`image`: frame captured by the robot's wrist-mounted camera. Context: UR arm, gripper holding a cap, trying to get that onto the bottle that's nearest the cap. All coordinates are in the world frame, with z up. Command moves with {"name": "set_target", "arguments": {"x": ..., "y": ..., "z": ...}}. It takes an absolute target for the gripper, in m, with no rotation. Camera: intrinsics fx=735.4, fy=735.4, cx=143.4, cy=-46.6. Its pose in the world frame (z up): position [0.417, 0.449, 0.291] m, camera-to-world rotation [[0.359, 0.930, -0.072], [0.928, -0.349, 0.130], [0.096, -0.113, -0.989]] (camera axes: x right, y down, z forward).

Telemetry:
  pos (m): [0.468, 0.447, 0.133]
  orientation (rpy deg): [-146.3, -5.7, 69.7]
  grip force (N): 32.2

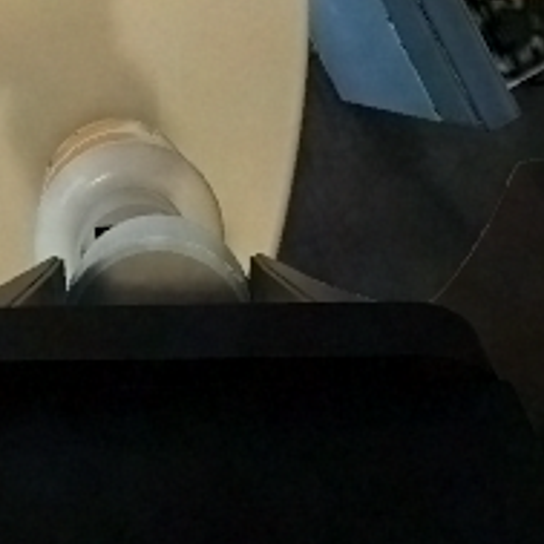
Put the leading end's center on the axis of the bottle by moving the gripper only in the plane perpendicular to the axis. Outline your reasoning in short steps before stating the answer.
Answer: Now at [0.468, 0.447, 0.133]
Move by [0.002, -0.002, 0.000]
x: 0.468 + 0.002 = 0.470
y: 0.447 - 0.002 = 0.445
z: 0.133 + 0.000 = 0.133
Answer: {"name": "set_target", "arguments": {"x": 0.470, "y": 0.445, "z": 0.133}}
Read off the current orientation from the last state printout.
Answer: [-146.3, -5.7, 69.7]
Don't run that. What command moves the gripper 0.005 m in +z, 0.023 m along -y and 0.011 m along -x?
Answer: {"name": "set_target", "arguments": {"x": 0.457, "y": 0.424, "z": 0.138}}
